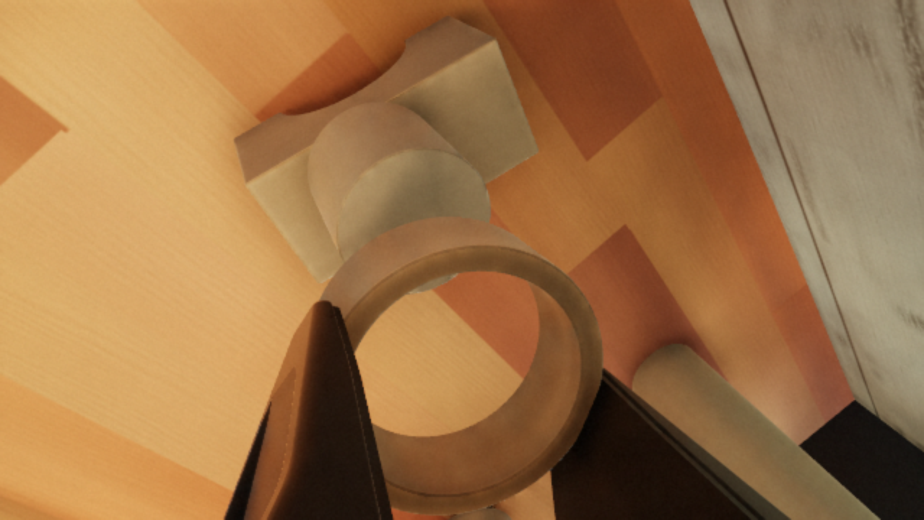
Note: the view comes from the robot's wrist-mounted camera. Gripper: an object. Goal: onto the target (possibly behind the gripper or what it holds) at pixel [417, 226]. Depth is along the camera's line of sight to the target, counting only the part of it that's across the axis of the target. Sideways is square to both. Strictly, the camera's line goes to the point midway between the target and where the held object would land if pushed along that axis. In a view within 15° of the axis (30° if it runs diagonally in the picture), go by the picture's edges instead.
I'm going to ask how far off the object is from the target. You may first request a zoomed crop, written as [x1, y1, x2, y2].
[200, 50, 670, 520]
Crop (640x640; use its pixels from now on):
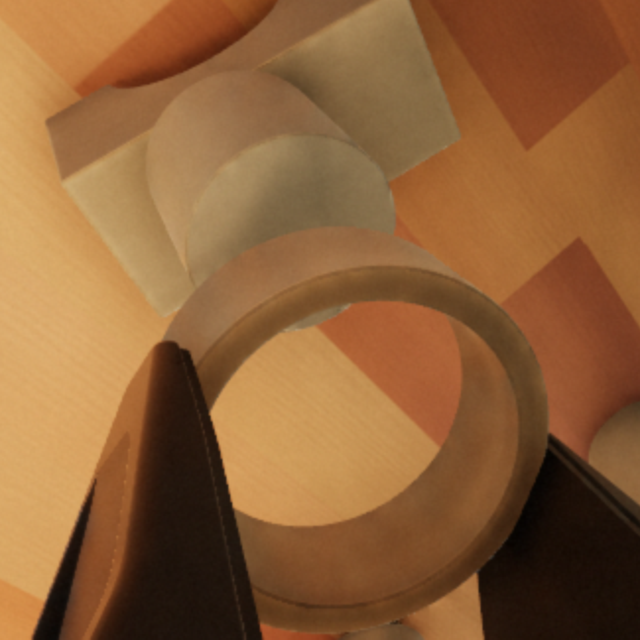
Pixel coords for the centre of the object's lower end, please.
(326, 397)
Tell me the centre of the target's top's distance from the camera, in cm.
11.6 cm
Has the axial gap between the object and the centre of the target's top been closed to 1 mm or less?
no
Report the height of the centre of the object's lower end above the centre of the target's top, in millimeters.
22.3 mm
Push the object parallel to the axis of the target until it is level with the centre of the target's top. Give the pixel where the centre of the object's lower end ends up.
(270, 301)
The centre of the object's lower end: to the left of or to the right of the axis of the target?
left
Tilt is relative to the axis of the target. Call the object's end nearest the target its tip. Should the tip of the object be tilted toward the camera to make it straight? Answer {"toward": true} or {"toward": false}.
{"toward": true}
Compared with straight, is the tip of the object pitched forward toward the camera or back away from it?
The tip is pitched back away from the camera.
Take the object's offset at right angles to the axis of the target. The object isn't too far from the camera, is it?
Yes, it is.
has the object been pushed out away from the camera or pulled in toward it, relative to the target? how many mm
pushed out away from the camera, 6.1 mm
